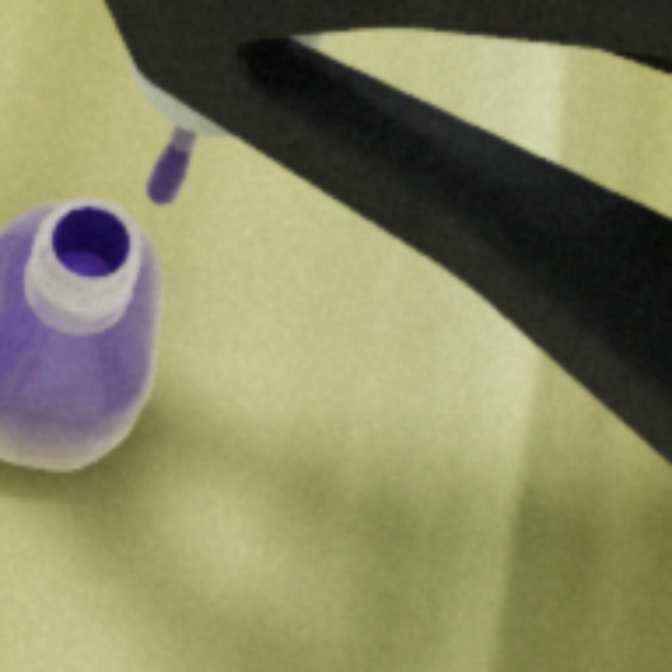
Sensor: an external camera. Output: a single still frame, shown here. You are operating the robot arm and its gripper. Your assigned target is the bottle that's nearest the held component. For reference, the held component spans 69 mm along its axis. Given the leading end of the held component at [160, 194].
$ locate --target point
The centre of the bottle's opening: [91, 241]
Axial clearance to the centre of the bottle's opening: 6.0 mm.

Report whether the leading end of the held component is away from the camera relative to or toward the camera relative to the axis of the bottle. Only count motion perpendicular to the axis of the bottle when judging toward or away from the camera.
away
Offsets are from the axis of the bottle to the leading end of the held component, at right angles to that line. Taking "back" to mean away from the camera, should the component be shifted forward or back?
forward
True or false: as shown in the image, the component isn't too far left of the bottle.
True
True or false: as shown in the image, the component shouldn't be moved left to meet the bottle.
False
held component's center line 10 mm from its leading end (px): [178, 151]
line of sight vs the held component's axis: 29.8°
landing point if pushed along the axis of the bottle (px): [151, 217]
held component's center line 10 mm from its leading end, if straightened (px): [176, 152]
